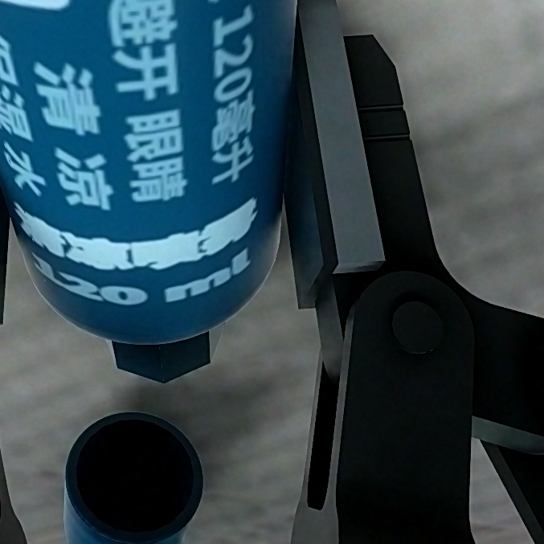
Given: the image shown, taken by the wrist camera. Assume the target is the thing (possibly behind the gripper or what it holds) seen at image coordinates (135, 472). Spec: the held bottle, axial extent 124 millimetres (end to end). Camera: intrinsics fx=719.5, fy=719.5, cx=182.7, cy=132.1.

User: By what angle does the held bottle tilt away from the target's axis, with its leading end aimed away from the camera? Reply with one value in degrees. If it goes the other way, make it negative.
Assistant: 11

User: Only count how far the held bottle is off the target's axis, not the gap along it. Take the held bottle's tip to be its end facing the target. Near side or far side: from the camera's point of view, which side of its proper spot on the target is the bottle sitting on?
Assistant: Far side

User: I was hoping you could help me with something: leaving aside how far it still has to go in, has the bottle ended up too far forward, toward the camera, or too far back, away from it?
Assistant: back

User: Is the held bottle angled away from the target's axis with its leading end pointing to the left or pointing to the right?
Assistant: right

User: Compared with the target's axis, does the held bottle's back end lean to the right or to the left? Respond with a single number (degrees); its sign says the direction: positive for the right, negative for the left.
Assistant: -10
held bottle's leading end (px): [163, 325]
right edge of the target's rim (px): [193, 486]
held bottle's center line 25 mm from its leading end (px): [152, 237]
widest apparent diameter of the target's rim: 118 px
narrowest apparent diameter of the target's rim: 111 px
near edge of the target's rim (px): [122, 531]
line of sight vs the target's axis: 31 deg
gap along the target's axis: 37.5 mm
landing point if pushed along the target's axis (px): [136, 446]
